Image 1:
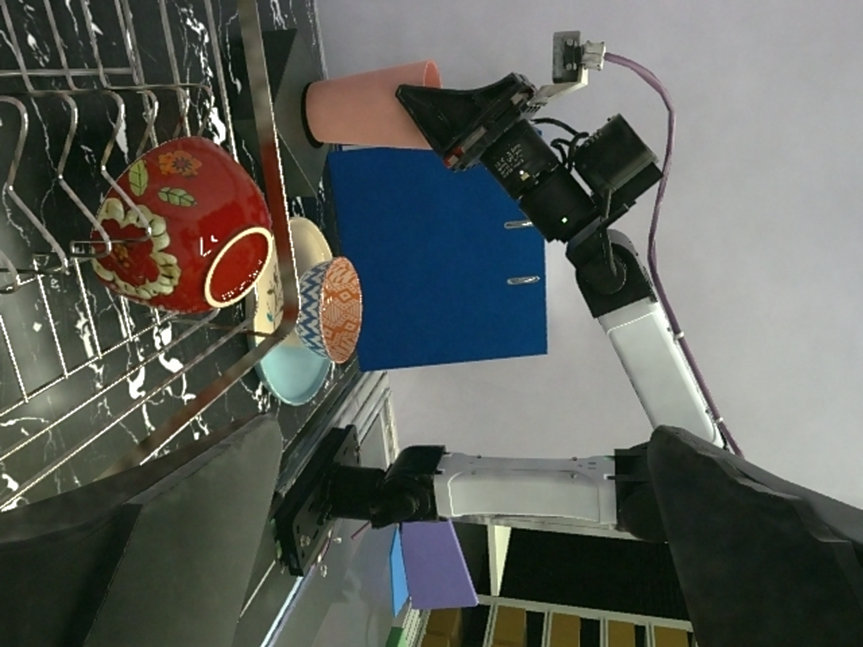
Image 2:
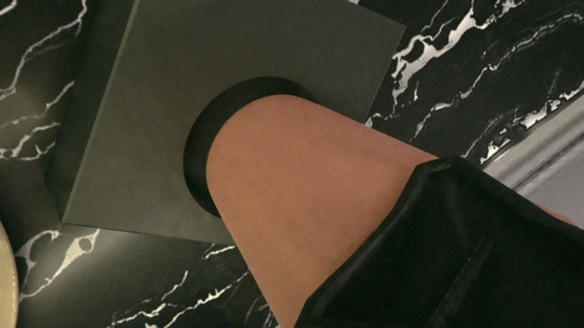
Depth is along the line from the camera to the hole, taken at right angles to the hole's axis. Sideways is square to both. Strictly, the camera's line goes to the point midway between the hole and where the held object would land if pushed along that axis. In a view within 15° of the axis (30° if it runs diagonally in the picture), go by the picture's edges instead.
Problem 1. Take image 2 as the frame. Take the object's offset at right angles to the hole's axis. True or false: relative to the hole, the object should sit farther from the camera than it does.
False
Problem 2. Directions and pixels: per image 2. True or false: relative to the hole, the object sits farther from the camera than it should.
True
